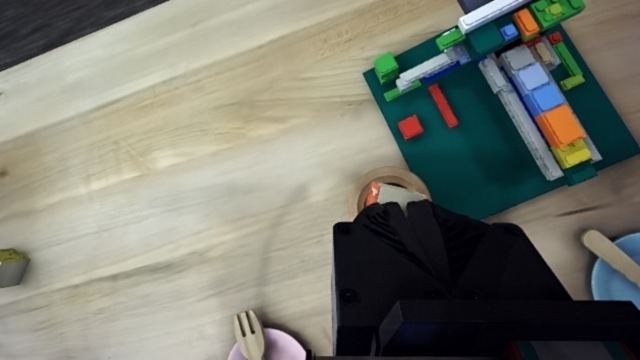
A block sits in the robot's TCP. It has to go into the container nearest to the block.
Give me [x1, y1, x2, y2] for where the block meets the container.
[350, 170, 460, 280]
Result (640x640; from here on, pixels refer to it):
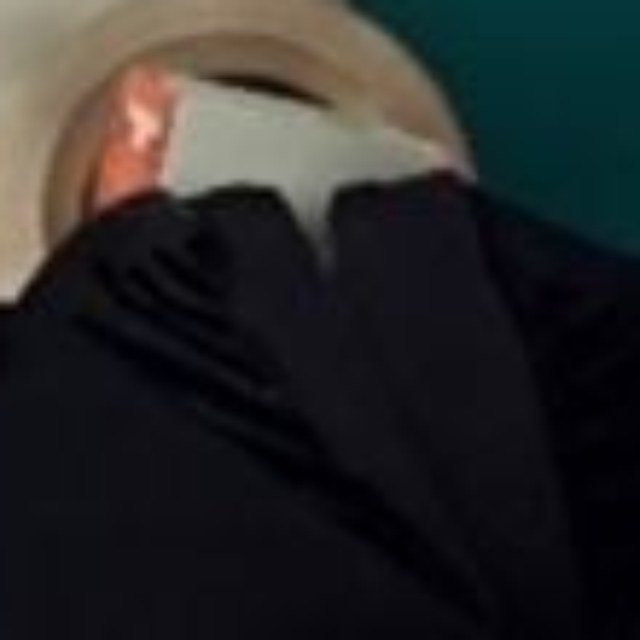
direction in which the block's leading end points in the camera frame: [-0.01, -0.09, 1.00]
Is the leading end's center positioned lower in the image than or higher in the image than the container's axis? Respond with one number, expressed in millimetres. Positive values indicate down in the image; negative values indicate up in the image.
0.0
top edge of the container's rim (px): [223, 32]
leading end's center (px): [225, 213]
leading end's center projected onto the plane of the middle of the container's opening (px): [227, 215]
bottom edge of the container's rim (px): [231, 402]
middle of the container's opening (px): [227, 215]
